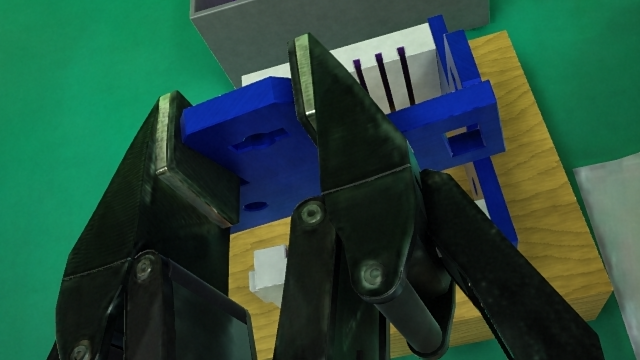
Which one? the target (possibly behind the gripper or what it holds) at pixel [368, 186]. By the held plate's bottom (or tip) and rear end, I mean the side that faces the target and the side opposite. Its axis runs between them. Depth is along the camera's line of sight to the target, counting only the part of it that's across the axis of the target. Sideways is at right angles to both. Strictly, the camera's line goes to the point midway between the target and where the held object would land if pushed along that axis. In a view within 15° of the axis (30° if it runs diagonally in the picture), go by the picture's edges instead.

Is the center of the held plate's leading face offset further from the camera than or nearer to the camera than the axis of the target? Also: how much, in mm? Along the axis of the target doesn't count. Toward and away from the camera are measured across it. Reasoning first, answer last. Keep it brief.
Bottom at [338, 192], target at [368, 186]
Gap along the axis ≈ 56.7 mm
Pushed straight on, it lands at [372, 257]
Its miss has a component of 66.3 px nearer to the camera
Scale that way ≈ 2.22 px/mm
Offset = 66.3 / 2.22 = 29.9 mm
=> 29.9 mm nearer

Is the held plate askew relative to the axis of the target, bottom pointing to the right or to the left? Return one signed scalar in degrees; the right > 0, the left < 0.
9

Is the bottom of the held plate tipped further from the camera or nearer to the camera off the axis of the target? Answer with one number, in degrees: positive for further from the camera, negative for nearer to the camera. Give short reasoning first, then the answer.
Bottom at [338, 192]
50 mm back along its center line: [263, 134]
If it were straight, that would be at [285, 95]
The difference has a component of 22.2 px nearer to the camera
At about 3.4 px/mm, that's 22.2 / 3.4 = 6.5 mm
Its rear end leans asin(6.5 / 50) = 7° that way, so its bottom points further from the camera
=> 7
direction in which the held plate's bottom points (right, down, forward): [0.36, 0.29, 0.89]
